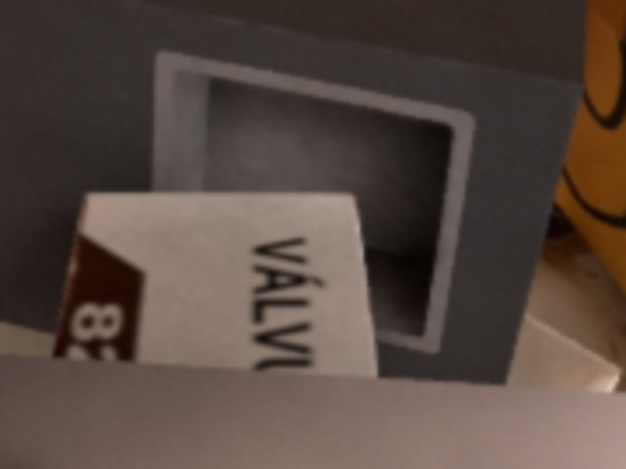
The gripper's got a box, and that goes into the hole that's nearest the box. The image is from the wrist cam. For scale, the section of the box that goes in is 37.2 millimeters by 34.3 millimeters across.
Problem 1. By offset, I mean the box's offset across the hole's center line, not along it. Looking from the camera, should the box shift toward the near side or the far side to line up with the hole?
Near side
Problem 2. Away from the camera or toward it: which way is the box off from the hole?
away
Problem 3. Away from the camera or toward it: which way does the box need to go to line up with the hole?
toward
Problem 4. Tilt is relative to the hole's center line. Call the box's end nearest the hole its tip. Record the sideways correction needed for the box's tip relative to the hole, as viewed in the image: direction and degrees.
Right, 14°
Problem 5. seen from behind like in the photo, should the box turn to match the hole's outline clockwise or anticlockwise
clockwise
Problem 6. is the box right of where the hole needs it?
no
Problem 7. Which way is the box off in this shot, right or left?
It's off to the left.
